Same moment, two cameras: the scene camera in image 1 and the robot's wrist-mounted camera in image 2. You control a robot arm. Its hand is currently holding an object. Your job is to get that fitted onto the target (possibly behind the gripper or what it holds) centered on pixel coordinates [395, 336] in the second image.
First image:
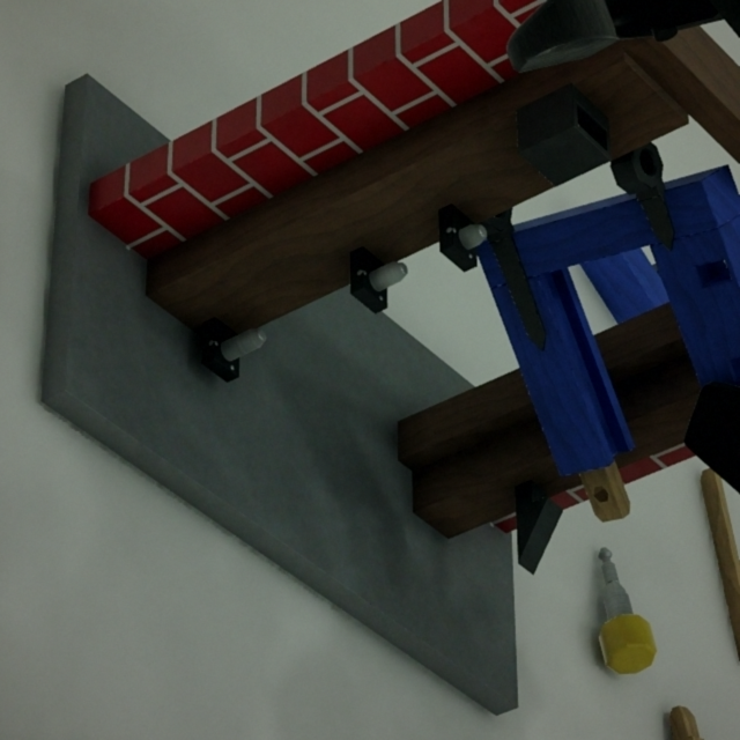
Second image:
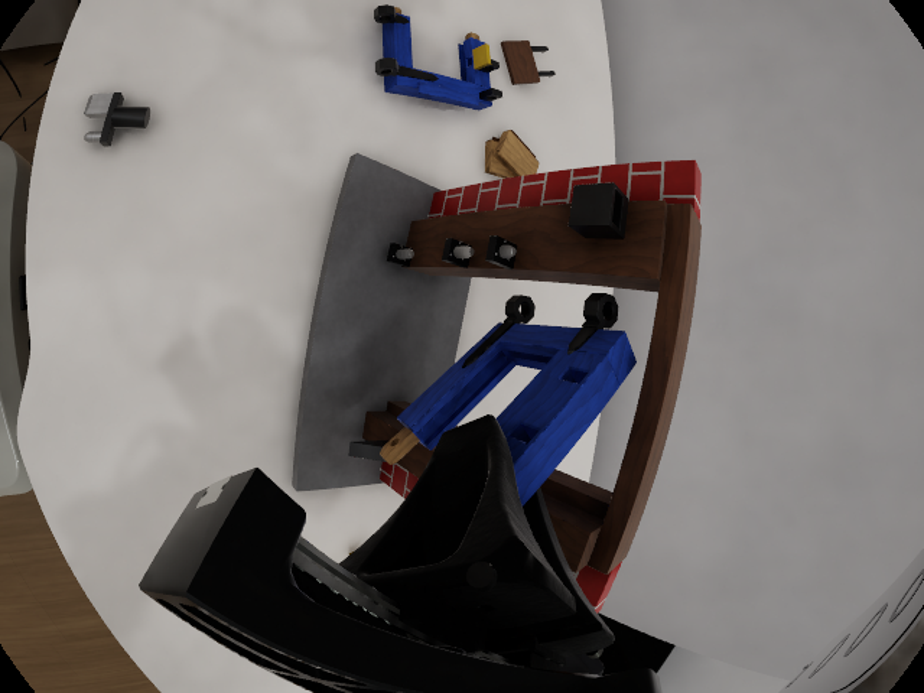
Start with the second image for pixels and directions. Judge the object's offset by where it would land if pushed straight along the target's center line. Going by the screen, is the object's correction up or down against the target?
The correction is up on the screen.

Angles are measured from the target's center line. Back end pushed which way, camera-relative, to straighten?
Away from the camera.

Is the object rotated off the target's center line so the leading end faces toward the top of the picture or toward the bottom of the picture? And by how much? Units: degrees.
1.0° down

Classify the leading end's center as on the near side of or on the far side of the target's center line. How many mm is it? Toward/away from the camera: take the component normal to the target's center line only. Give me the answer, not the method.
5.4 mm to the near side

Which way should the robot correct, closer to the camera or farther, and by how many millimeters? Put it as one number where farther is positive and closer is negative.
+5.4 mm
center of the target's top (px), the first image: (311, 402)
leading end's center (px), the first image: (530, 352)
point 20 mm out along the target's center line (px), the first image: (363, 378)
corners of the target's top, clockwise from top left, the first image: (86, 70), (508, 411), (519, 709), (63, 390)
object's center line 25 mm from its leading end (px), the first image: (597, 335)
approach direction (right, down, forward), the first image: [-0.80, 0.36, 0.48]
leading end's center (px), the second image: (458, 378)
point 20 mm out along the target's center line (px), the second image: (413, 341)
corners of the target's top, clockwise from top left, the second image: (356, 151), (485, 211), (433, 476), (295, 492)
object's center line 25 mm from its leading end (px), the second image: (485, 387)
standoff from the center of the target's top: 73.1 mm
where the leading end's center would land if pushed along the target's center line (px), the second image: (383, 353)
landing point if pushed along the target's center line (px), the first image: (334, 438)
